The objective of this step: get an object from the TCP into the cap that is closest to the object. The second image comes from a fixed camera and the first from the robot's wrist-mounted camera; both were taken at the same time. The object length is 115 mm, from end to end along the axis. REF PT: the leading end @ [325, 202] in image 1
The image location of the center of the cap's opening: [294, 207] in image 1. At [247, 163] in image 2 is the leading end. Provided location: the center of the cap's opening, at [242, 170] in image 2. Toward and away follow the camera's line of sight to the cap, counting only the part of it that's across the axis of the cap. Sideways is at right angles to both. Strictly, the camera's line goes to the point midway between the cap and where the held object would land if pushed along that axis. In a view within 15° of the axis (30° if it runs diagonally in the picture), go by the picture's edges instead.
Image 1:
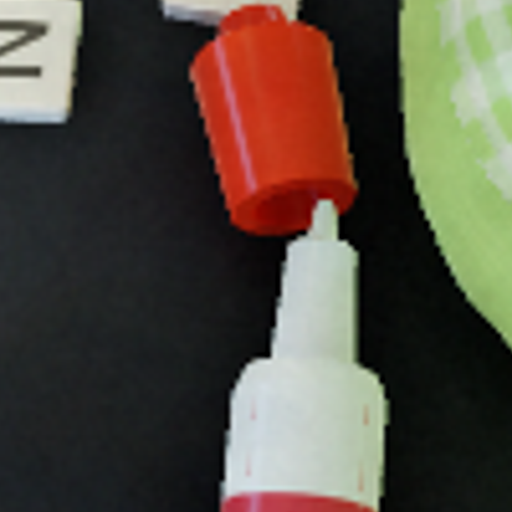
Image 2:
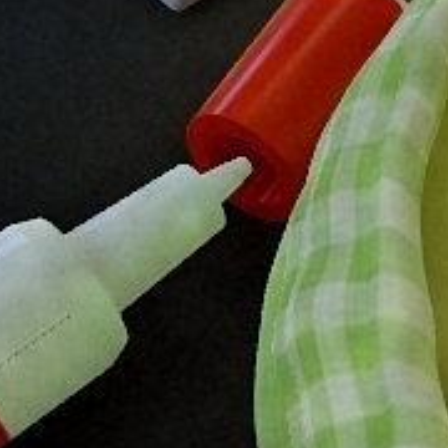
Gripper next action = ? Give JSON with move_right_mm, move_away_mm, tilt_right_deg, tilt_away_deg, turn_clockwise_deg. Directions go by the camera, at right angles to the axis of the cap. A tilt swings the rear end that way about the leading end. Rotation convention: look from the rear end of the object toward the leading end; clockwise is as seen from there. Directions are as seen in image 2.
{"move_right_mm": 0.1, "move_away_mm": 7.1, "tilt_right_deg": 13, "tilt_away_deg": -10, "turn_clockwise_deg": 0}
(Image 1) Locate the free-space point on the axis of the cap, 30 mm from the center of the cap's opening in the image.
[344, 430]
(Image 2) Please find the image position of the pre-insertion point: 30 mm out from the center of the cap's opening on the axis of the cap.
[79, 359]
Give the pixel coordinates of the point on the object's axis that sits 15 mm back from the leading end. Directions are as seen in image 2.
[137, 242]
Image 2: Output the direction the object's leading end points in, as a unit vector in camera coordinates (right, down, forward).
[0.79, -0.59, 0.18]
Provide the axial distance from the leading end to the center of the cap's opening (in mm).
3.0 mm
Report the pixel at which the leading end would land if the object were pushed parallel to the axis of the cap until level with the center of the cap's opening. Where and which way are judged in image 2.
[263, 144]
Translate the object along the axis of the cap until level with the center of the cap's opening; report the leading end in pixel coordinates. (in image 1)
[320, 180]
